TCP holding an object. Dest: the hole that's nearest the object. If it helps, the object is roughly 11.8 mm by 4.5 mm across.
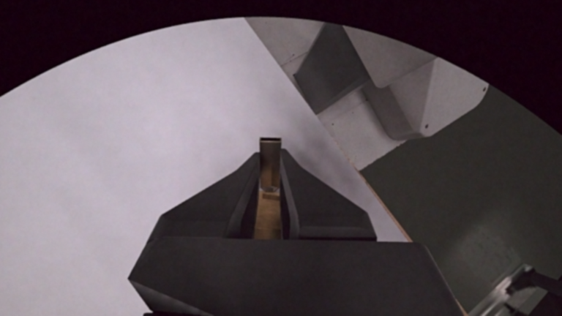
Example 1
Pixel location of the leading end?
(269, 190)
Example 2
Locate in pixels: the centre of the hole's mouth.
(272, 197)
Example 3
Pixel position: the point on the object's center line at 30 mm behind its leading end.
(270, 150)
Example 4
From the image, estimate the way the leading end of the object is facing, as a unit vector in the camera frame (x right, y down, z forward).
[-0.04, 0.81, 0.59]
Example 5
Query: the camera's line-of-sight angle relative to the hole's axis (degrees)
59 degrees
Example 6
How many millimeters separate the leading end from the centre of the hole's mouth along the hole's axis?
5.2 mm
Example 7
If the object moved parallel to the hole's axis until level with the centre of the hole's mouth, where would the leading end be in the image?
(268, 197)
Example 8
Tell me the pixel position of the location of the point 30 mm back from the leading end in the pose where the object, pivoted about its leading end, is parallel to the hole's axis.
(277, 145)
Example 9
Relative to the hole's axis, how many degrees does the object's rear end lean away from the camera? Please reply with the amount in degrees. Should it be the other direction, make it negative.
-15
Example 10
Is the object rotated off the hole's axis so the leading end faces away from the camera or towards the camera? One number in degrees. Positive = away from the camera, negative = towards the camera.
15
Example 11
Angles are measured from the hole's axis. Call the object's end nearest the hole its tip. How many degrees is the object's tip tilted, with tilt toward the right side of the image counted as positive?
7°
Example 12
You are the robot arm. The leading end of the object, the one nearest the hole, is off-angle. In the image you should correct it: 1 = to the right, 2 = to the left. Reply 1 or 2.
2
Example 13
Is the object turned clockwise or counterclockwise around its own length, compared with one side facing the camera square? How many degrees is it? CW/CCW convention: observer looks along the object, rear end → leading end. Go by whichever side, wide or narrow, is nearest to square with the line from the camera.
Clockwise, 1 degree
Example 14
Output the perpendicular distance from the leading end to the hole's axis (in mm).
2.7 mm
